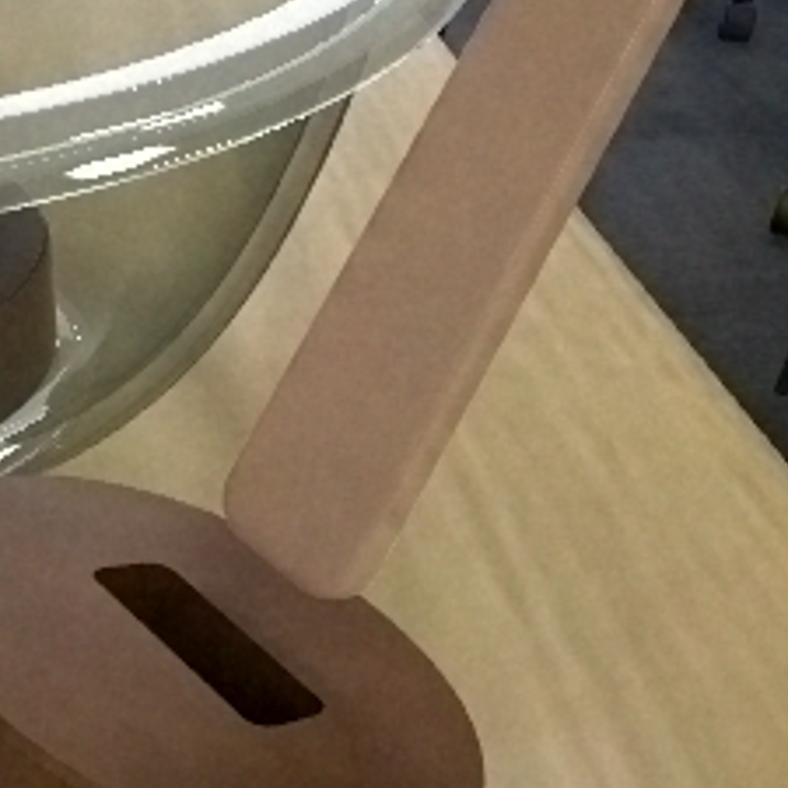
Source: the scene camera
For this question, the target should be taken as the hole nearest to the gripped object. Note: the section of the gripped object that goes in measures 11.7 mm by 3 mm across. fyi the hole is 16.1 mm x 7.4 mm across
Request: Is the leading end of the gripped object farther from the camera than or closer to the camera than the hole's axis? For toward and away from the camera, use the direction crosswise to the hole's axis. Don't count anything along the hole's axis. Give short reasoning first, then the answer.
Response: Leading end at (278, 564), hole at (207, 639)
Gap along the axis ≈ 4.8 mm
Pushed straight in, it lands at (247, 626)
Its miss has a component of 29.5 px farther from the camera
Scale that way ≈ 7.16 px/mm
Offset = 29.5 / 7.16 = 4.1 mm
So: farther
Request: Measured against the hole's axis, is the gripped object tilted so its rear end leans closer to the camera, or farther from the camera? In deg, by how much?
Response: farther, 3°
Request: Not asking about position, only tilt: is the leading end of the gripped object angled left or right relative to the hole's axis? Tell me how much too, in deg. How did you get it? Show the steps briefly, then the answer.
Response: Leading end at (278, 564)
30 mm back along its center line: (531, 100)
If it were straight, that would be at (517, 93)
The difference has a component of 16.5 px right
At about 18.93 px/mm, that's 16.5 / 18.93 = 0.9 mm
Its rear end leans asin(0.9 / 30) = 2° that way, so its leading end points left
So: left, 2°
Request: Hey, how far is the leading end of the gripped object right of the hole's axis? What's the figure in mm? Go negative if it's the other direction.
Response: 1.9
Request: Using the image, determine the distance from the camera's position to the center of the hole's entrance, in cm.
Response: 8.2 cm
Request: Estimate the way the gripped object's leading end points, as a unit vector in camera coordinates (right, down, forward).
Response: [-0.42, 0.81, 0.41]
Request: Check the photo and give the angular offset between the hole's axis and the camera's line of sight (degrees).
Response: 63°
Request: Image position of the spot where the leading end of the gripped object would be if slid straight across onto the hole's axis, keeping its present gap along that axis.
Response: (238, 574)
